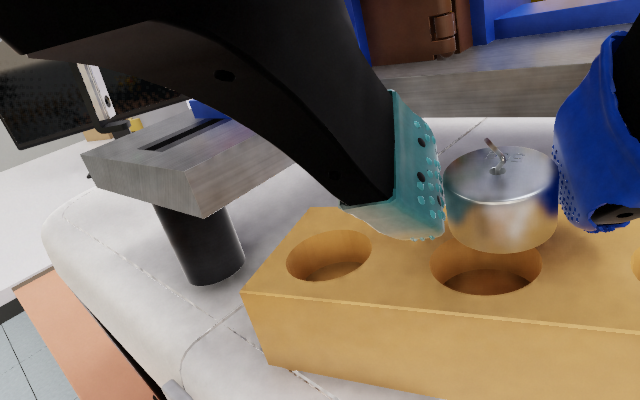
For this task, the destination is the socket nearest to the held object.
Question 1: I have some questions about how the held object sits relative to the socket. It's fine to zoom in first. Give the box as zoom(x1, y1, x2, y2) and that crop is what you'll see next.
zoom(320, 80, 600, 360)
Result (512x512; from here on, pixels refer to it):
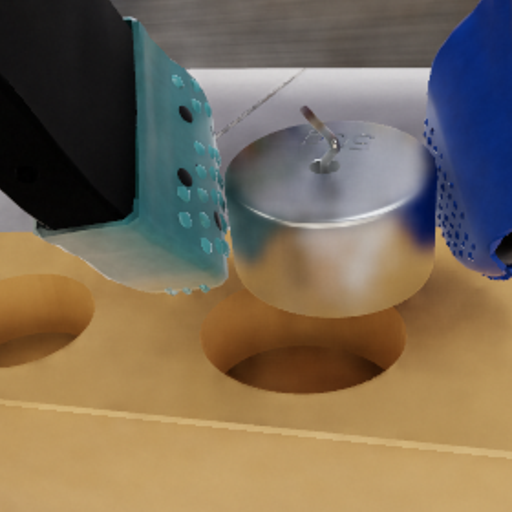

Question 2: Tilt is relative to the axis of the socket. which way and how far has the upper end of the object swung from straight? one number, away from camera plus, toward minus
-6°

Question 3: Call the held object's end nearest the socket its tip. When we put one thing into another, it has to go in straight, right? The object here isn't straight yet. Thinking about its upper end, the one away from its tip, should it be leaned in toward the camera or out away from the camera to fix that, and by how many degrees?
Out away from the camera, 6 degrees.

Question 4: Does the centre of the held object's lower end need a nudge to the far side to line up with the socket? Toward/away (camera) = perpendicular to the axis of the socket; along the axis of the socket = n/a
no

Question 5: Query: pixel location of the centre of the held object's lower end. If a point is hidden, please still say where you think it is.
(329, 259)

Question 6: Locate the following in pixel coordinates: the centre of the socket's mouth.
(298, 330)

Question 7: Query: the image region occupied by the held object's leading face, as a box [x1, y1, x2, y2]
[235, 207, 434, 321]

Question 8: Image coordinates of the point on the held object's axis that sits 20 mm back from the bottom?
(322, 129)

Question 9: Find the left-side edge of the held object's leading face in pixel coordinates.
(235, 264)

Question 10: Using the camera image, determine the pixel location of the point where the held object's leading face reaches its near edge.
(336, 321)

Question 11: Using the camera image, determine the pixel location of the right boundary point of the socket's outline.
(406, 327)

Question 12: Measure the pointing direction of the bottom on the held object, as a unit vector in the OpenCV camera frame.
[0.26, 0.82, 0.52]

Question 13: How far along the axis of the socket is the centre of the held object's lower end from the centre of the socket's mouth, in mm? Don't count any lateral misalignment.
6.7 mm

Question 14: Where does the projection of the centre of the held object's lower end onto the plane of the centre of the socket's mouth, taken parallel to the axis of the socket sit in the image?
(332, 301)

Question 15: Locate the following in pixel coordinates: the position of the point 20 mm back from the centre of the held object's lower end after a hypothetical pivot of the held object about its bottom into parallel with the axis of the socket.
(320, 121)

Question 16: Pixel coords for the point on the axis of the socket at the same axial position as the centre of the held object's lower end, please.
(294, 287)

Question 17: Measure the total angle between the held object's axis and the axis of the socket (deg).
6°
